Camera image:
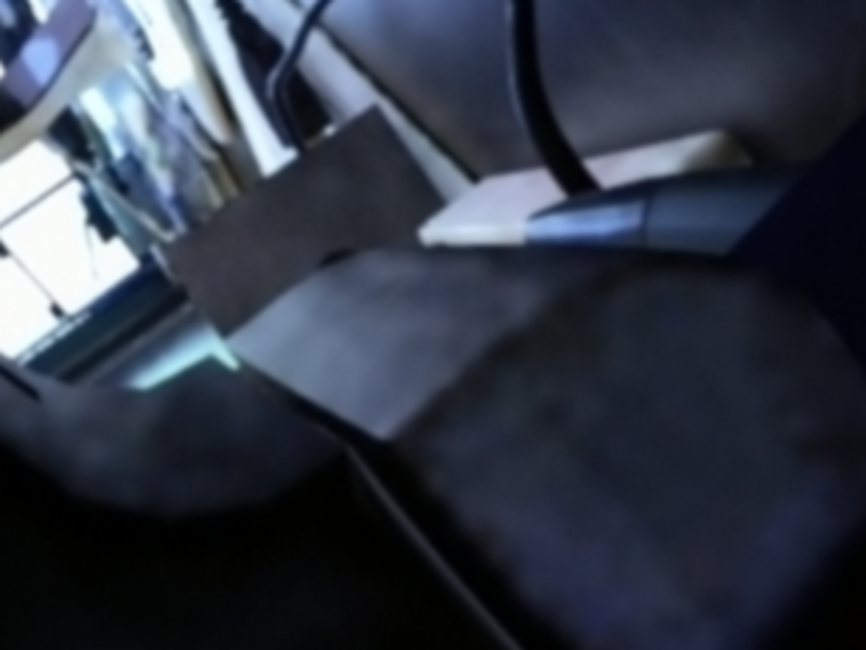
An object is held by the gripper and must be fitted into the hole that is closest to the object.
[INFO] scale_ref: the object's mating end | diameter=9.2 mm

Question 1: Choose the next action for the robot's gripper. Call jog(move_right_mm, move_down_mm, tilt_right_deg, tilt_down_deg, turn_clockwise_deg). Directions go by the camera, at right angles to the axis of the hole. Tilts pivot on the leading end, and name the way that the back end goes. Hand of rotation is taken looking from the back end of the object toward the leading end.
jog(0.2, 0.5, -14, -3, 0)
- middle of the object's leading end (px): [542, 232]
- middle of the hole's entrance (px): [346, 277]
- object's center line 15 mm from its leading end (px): [640, 232]
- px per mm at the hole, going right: 4.5
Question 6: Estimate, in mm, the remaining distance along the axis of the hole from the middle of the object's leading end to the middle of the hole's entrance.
Hard to tell from nearly end-on: probably 140 to 165 mm. A look from the side would settle it.
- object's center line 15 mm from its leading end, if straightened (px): [599, 219]
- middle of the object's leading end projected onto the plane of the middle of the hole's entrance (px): [345, 275]
